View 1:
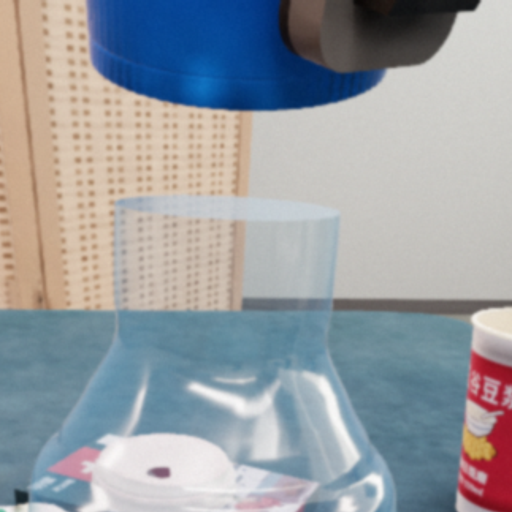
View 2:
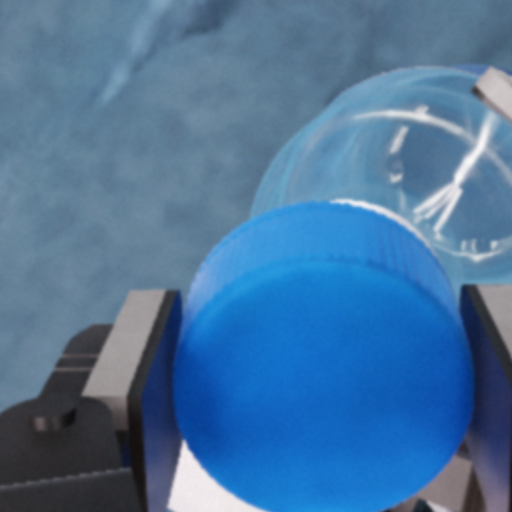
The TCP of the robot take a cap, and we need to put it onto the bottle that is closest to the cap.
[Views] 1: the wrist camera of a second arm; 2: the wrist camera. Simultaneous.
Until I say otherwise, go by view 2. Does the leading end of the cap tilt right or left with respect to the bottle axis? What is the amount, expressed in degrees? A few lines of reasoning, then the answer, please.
Leading end at (320, 327)
20 mm back along its center line: (323, 399)
If it were straight, that would be at (284, 367)
The difference has a component of 37.1 px right
At about 7.42 px/mm, that's 37.1 / 7.42 = 5.0 mm
Its back end leans asin(5.0 / 20) = 14° that way, so its leading end points left
So: 14 deg left

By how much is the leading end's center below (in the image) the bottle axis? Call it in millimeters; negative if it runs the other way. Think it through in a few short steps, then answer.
Leading end at (320, 327), bottle at (347, 301)
Gap along the axis ≈ 19.0 mm
Pushed straight on, it lands at (348, 297)
Its miss has a component of 3.6 px up in the image
Scale that way ≈ 5.91 px/mm
Offset = 3.6 / 5.91 = 0.6 mm
So: -0.6

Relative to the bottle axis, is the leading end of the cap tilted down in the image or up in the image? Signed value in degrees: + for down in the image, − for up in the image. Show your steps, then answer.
Leading end at (320, 327)
20 mm back along its center line: (323, 399)
If it were straight, that would be at (284, 367)
The difference has a component of 30.3 px down in the image
At about 7.38 px/mm, that's 30.3 / 7.38 = 4.1 mm
Its back end leans asin(4.1 / 20) = 12° that way, so its leading end points up in the image
So: -12
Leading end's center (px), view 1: (238, 58)
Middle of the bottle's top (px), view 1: (227, 205)
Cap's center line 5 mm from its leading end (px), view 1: (240, 16)
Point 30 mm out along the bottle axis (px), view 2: (301, 352)
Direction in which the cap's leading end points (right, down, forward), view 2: [0.02, -0.33, 0.94]
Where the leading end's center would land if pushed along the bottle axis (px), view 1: (231, 205)
